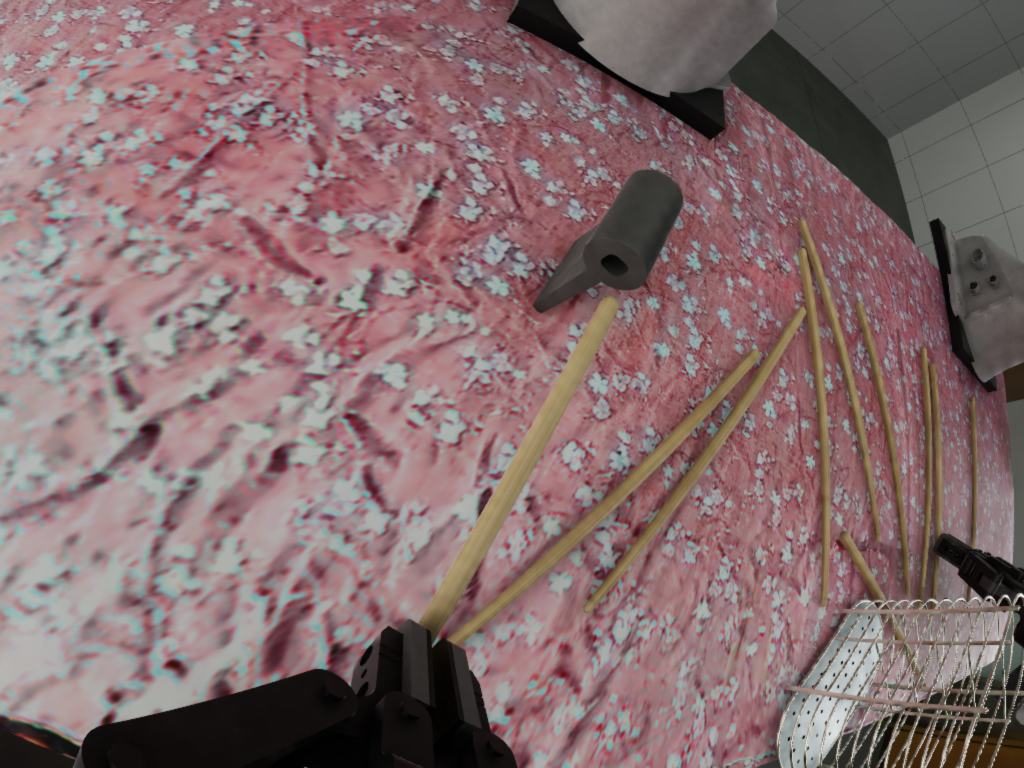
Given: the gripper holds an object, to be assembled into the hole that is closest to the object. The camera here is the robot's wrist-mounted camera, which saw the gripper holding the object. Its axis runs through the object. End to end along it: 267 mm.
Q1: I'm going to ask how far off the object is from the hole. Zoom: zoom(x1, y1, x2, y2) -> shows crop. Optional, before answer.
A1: zoom(530, 220, 680, 370)
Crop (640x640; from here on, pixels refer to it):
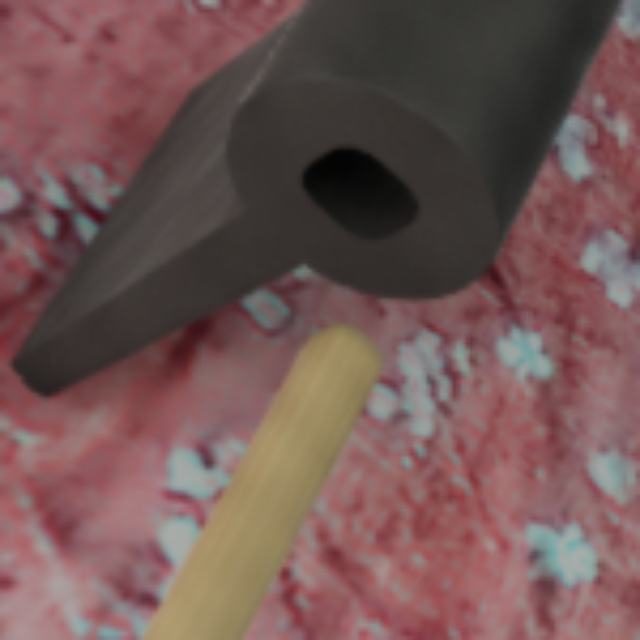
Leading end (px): (353, 340)
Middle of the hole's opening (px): (360, 194)
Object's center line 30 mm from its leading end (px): (218, 589)
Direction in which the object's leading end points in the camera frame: [0.47, -0.78, 0.41]
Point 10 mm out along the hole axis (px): (317, 269)
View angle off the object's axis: 53°
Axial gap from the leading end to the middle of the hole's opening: 8.5 mm
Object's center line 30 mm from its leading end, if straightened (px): (216, 589)
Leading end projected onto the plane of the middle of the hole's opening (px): (387, 276)
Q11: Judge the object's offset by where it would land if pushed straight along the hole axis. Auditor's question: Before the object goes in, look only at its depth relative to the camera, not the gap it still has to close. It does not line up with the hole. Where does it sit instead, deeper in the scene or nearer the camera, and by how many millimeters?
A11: Deeper in the scene, 8.5 mm
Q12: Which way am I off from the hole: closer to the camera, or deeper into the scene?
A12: Deeper into the scene.
